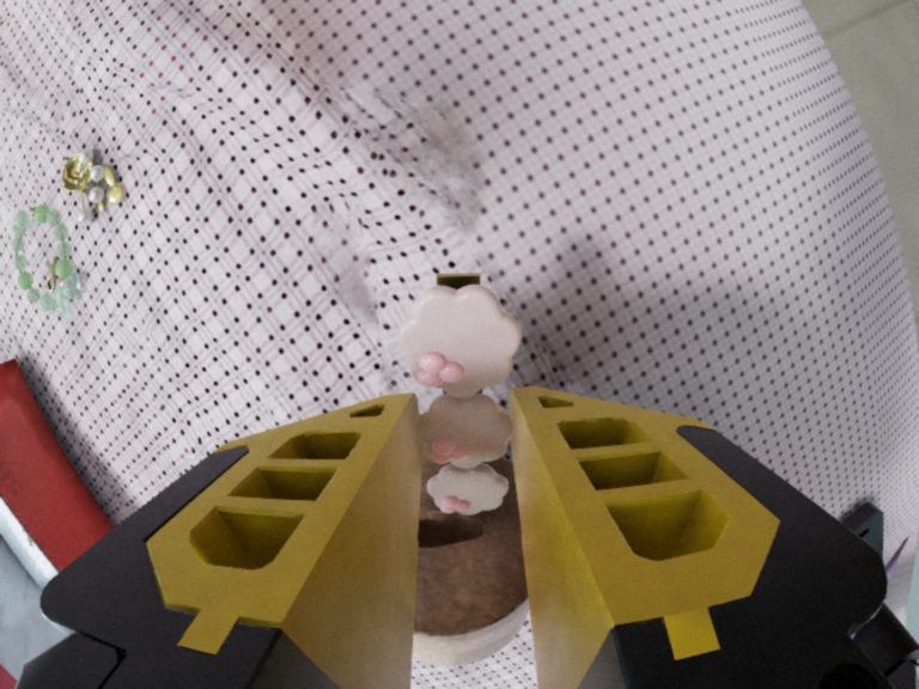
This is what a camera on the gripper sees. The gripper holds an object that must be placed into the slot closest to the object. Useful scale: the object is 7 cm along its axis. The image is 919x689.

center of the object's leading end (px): (469, 511)
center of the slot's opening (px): (440, 529)
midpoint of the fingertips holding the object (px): (464, 414)
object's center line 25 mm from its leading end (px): (466, 458)
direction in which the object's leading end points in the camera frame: [0.04, 0.74, 0.67]
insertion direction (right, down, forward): [0.04, 0.74, 0.67]
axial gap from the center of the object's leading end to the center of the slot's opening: 2.7 mm
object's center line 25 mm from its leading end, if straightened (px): (466, 458)
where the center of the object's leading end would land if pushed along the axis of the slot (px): (469, 516)
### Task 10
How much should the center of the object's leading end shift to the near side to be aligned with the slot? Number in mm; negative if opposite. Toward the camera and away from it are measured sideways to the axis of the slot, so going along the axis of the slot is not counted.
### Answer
+2.9
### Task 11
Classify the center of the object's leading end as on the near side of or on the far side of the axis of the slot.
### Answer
far side
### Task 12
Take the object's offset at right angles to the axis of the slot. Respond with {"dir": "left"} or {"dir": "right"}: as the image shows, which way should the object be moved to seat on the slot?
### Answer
{"dir": "left"}
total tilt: 0 degrees
